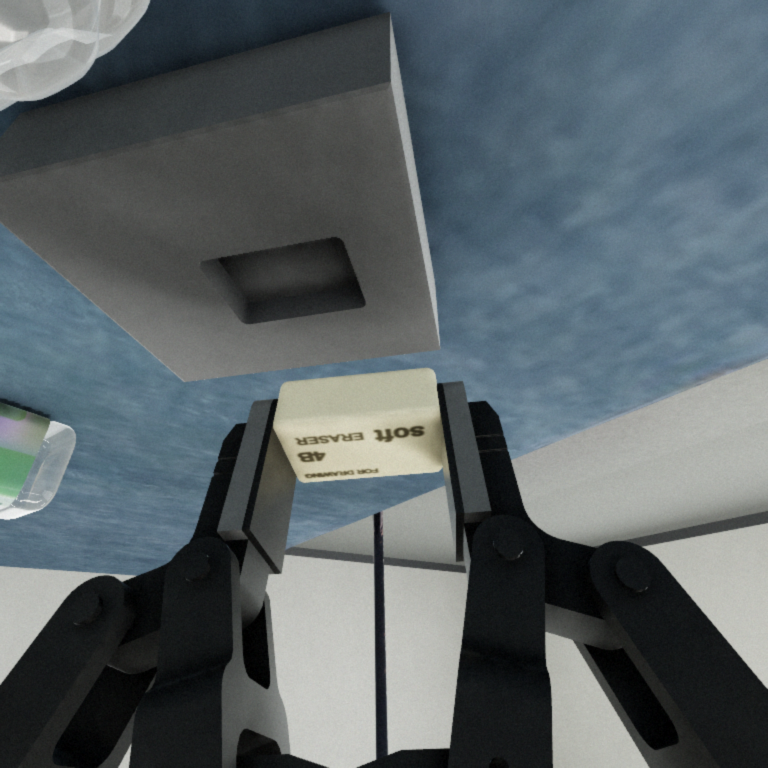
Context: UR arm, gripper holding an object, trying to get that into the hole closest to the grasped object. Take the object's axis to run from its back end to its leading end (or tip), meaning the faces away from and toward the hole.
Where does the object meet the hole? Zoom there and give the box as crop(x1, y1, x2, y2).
crop(130, 160, 570, 600)
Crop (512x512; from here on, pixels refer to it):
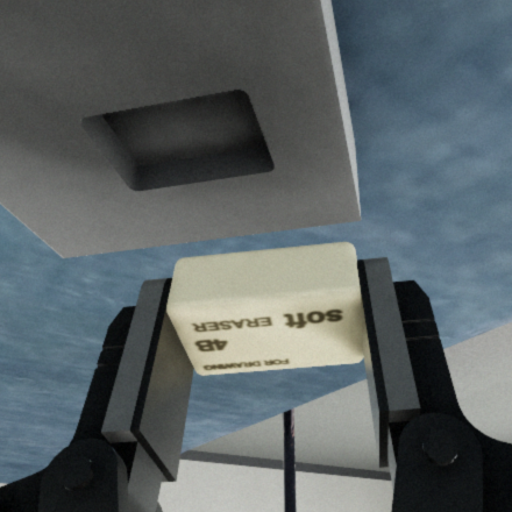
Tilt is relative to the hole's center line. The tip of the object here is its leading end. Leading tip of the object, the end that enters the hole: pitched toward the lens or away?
Away
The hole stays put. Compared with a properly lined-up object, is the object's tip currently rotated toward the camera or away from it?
The tip is rotated 13° away from the camera.
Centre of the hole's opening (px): (182, 146)
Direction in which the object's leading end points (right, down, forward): [-0.01, -0.71, 0.70]
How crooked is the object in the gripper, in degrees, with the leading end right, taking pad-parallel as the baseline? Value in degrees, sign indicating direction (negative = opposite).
0
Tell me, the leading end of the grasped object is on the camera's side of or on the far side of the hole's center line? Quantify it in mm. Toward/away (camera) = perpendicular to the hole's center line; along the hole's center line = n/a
Far side, 9 mm
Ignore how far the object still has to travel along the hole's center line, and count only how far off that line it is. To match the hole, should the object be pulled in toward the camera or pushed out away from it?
Pulled in
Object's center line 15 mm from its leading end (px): (270, 336)
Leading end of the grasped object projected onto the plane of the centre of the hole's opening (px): (275, 180)
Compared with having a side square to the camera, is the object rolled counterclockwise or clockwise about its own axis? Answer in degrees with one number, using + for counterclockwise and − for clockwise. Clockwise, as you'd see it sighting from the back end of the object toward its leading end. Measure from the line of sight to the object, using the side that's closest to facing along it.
10
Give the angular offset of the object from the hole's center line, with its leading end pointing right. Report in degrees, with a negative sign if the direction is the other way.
1
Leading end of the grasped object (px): (272, 284)
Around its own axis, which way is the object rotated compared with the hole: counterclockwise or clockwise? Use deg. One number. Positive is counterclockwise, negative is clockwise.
-5
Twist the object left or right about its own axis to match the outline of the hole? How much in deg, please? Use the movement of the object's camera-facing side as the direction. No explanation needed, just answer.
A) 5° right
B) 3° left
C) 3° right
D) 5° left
D
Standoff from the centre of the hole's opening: 32 mm
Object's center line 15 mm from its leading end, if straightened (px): (270, 344)
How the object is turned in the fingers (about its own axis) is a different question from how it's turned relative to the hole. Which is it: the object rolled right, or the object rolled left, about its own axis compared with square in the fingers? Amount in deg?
0°
